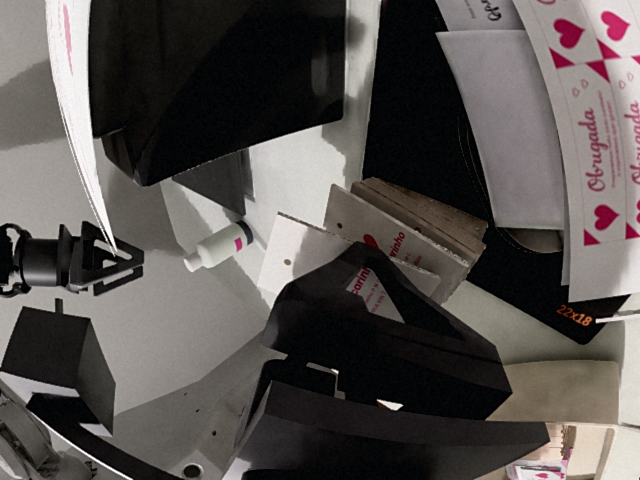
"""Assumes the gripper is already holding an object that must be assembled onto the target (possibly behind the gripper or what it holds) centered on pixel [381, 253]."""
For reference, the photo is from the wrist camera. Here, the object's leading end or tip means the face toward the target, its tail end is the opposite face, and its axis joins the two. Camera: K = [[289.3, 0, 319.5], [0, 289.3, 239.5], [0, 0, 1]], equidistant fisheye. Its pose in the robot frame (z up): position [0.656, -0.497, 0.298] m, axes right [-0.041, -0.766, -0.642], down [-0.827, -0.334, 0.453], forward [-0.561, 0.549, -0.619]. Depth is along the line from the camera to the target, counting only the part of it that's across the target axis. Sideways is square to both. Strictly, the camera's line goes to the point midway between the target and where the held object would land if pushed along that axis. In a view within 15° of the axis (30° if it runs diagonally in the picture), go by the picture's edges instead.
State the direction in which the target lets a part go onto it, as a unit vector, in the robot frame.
[0.00, 0.00, -1.00]
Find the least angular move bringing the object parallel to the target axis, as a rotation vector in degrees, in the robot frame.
[-29, -6, 0]
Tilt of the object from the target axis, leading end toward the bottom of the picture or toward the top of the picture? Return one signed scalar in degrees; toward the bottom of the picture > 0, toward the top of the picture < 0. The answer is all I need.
-21
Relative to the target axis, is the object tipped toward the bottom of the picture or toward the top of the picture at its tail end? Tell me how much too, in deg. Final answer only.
21° down
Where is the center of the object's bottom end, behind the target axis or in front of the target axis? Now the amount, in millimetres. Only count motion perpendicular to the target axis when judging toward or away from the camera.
4 mm behind
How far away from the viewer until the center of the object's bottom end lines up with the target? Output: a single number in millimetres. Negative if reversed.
-4
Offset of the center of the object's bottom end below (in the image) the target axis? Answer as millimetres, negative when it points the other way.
-3
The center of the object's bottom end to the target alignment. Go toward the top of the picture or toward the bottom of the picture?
down
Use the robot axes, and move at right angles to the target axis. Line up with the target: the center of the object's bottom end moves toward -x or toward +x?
+x
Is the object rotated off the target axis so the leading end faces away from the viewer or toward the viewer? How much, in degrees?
21° away
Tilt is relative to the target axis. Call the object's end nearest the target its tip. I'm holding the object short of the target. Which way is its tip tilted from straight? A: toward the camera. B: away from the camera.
B
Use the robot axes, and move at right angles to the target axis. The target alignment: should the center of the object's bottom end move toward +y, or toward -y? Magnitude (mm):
4 mm -y
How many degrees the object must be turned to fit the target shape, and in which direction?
5° counterclockwise
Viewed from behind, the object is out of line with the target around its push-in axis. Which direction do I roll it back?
Counterclockwise
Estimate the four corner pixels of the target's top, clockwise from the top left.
x=330, y=183, x=465, y=266, x=427, y=318, x=318, y=243
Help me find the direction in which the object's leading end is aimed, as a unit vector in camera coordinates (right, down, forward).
[0.19, -0.47, 0.86]
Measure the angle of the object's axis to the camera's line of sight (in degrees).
37
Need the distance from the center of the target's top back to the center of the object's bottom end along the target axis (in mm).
31
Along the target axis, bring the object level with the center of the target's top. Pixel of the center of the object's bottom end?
x=375, y=252
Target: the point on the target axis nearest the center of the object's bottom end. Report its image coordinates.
x=351, y=282
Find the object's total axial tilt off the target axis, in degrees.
30
